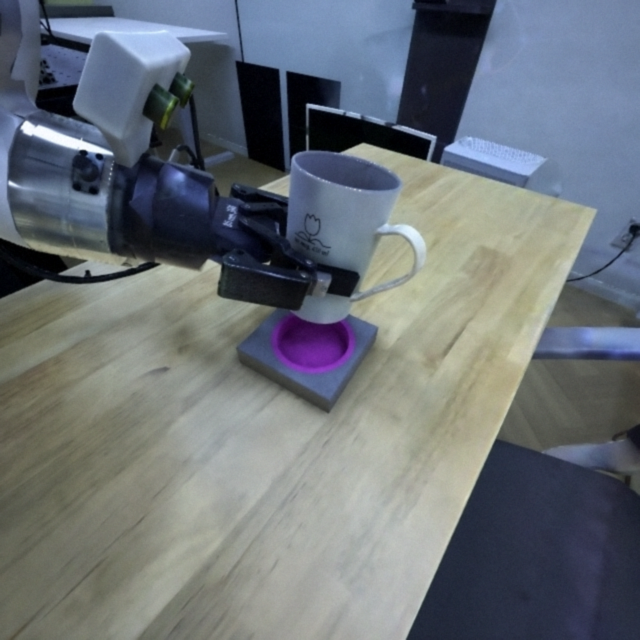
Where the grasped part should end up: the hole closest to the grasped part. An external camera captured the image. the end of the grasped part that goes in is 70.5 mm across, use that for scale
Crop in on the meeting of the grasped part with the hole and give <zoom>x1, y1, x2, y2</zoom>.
<zoom>120, 80, 470, 430</zoom>
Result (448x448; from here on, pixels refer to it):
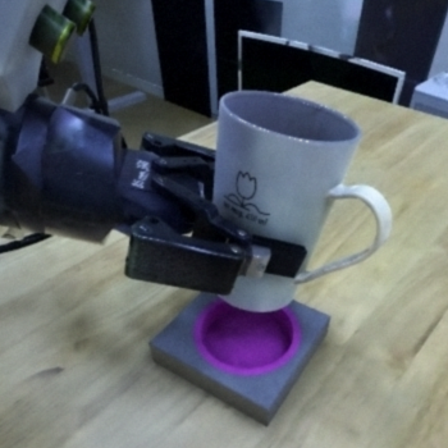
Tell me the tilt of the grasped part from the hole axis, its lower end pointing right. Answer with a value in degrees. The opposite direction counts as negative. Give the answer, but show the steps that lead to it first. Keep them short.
Lower end at (252, 284)
50 mm back along its center line: (265, 228)
If it were straight, that would be at (253, 231)
The difference has a component of 11.7 px right
At about 1.43 px/mm, that's 11.7 / 1.43 = 8.2 mm
Its upper end leans asin(8.2 / 50) = 9° that way, so its lower end points left
=> -9
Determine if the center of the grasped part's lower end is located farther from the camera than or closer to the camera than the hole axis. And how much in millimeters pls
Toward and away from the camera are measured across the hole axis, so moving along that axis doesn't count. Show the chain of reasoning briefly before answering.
Lower end at (252, 284), hole at (247, 330)
Gap along the axis ≈ 22.3 mm
Pushed straight in, it lands at (251, 303)
Its miss has a component of 26.3 px farther from the camera
Scale that way ≈ 0.93 px/mm
Offset = 26.3 / 0.93 = 28.3 mm
=> 28.3 mm farther
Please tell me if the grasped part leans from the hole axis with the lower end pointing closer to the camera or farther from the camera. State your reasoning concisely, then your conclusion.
Lower end at (252, 284)
50 mm back along its center line: (265, 228)
If it were straight, that would be at (253, 231)
The difference has a component of 3.9 px farther from the camera
At about 0.85 px/mm, that's 3.9 / 0.85 = 4.6 mm
Its upper end leans asin(4.6 / 50) = 5° that way, so its lower end points closer to the camera
=> closer
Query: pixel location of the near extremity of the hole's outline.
(246, 368)
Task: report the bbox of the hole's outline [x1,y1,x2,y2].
[201, 297, 293, 368]
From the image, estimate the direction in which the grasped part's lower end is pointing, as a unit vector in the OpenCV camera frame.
[-0.19, 0.74, 0.65]
